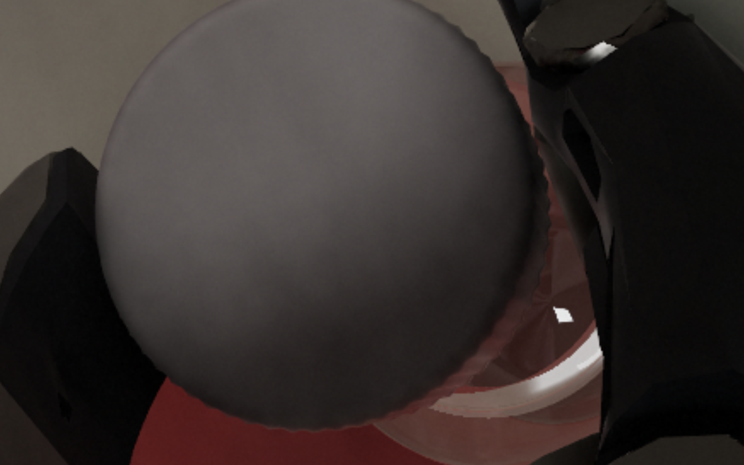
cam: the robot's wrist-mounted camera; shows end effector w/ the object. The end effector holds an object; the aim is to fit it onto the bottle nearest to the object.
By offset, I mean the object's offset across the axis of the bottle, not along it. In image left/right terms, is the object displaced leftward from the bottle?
Yes
